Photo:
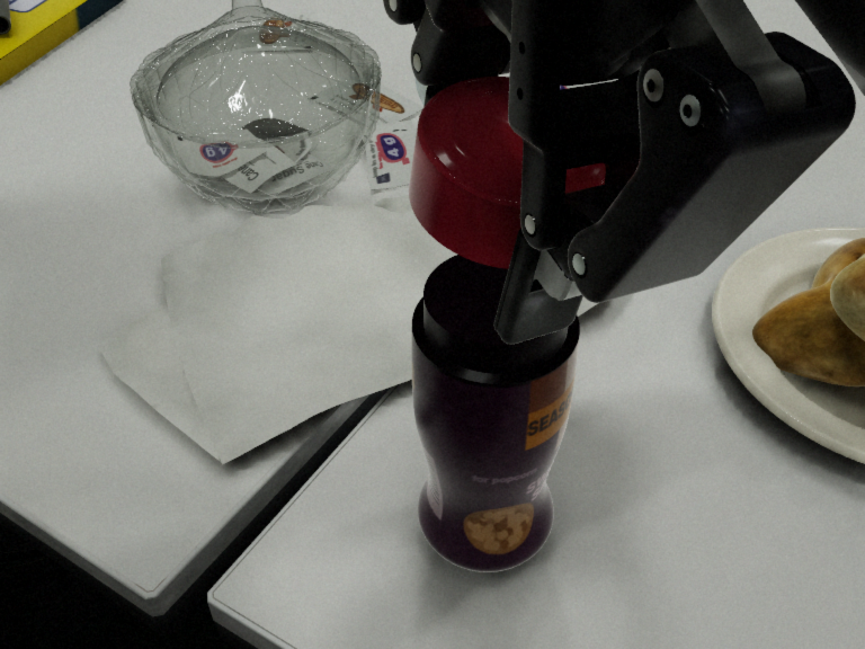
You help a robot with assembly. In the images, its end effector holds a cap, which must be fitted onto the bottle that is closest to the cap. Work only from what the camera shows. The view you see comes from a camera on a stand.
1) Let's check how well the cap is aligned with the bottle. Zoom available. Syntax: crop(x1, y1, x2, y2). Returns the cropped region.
crop(370, 50, 690, 370)
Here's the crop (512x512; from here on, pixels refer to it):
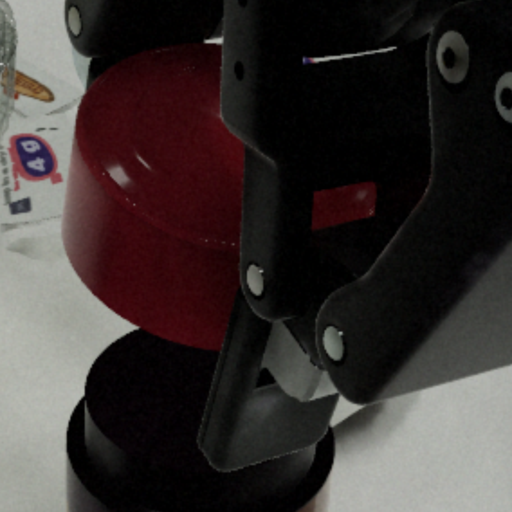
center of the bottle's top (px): (202, 390)
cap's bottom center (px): (212, 242)
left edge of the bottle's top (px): (83, 384)
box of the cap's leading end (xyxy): [60, 144, 360, 353]
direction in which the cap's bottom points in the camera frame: [-0.13, 0.64, 0.76]
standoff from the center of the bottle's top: 32.1 mm
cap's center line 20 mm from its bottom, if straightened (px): (218, 134)
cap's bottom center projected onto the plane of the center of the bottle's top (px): (204, 391)

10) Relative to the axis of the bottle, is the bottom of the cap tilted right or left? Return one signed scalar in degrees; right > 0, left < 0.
-8.6

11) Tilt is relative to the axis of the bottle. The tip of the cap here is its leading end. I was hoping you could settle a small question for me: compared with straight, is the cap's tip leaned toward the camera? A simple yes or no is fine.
No

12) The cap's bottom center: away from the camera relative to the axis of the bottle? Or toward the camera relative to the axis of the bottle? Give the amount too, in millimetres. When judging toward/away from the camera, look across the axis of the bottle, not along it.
toward, 0.2 mm
